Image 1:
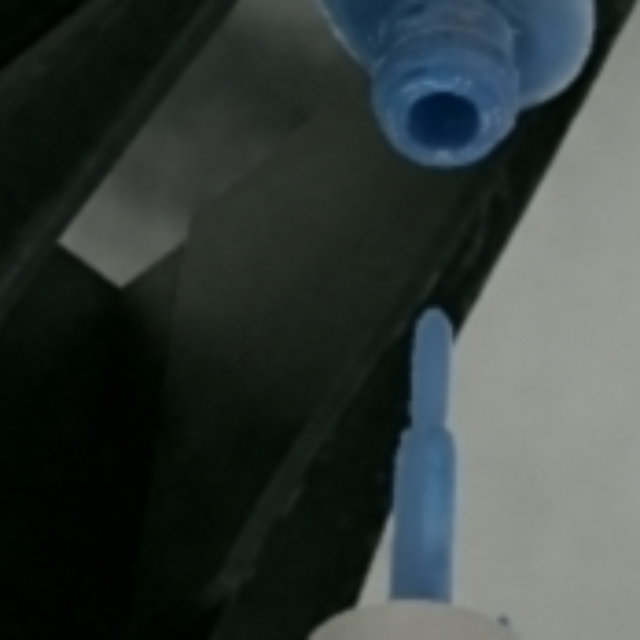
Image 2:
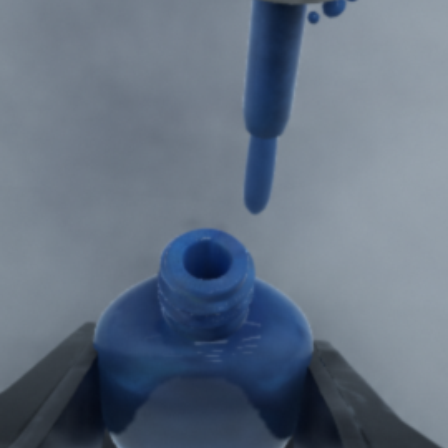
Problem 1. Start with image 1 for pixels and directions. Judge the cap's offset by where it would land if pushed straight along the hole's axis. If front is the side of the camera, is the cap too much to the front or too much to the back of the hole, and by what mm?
Too much to the back, 7.0 mm.
